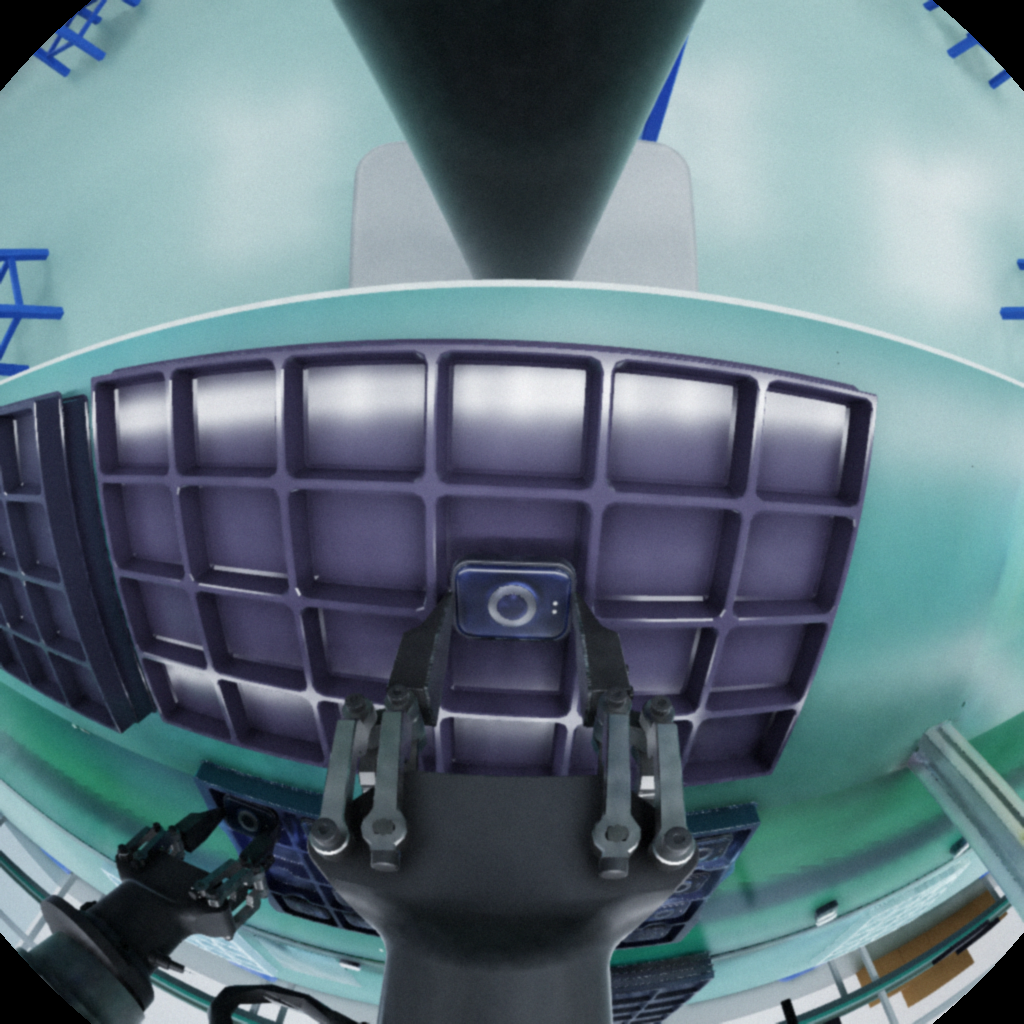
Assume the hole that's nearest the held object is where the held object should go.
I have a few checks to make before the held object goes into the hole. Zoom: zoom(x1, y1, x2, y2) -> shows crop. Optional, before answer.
zoom(390, 450, 650, 710)
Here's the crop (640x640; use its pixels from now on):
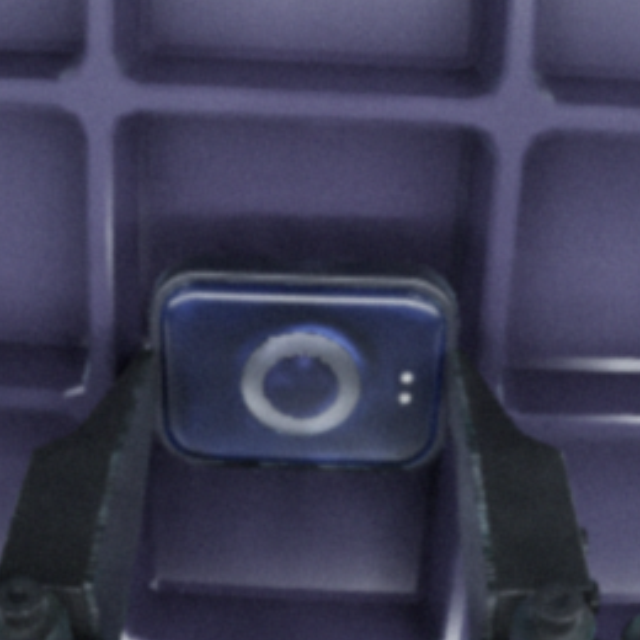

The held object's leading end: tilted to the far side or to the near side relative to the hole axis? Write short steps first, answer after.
Leading end at (302, 356)
10 mm back along its center line: (300, 385)
If it were straight, that would be at (301, 381)
The difference has a component of 3.3 px to the far side
At about 5.34 px/mm, that's 3.3 / 5.34 = 0.6 mm
Its back end leans asin(0.6 / 10) = 3° that way, so its leading end points to the near side
So: near side

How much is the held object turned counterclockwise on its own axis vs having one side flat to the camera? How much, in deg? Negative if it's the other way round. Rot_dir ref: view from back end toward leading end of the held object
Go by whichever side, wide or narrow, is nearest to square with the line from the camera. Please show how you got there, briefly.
Across its leading end, its midline runs from (156, 349) to (449, 360)
Square to the camera, that would run from (156, 346) to (448, 364)
So it's rolled about 2° counterclockwise
So: 2

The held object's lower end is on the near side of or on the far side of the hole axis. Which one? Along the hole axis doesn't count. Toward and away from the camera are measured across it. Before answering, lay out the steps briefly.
Leading end at (302, 356), hole at (297, 271)
Gap along the axis ≈ 9.5 mm
Pushed straight in, it lands at (304, 333)
Its miss has a component of 62.0 px to the far side
Scale that way ≈ 5.11 px/mm
Offset = 62.0 / 5.11 = 12.1 mm
So: far side

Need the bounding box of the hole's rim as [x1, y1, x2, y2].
[108, 108, 501, 417]

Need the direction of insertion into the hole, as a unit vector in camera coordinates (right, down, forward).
[0.03, -0.26, 0.97]

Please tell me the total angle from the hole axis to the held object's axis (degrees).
4 degrees
